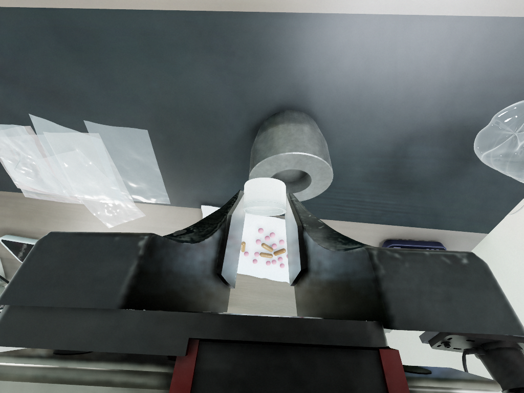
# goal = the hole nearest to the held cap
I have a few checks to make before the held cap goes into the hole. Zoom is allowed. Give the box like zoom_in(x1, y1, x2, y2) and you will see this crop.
zoom_in(170, 90, 340, 260)
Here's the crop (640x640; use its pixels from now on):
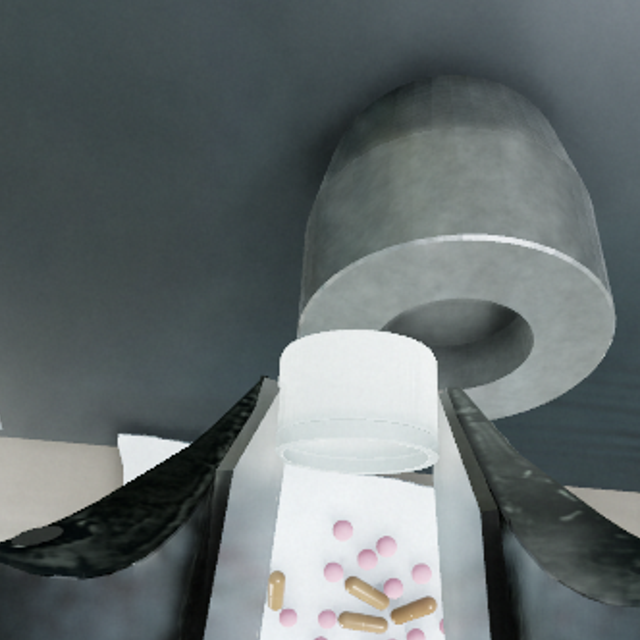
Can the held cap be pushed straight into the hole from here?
Not yet. Swing the held cap's back end 14° toward the camera, pivoting on its leading end. Shift the held cap 1.93 cm right and 0.40 cm away from the camera. Then push it straight in.
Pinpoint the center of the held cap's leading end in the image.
[358, 357]
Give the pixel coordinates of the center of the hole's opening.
[452, 348]
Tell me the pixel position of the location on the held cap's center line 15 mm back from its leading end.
[355, 428]
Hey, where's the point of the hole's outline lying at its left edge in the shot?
[372, 350]
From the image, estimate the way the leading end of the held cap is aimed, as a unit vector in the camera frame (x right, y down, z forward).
[0.04, -0.95, 0.30]
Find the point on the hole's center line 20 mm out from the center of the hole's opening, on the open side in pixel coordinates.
[457, 432]
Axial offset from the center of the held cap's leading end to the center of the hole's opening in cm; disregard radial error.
0.44 cm
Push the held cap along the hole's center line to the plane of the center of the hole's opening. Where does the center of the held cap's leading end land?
[358, 339]
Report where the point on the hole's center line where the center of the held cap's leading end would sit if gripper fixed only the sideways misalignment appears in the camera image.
[453, 366]
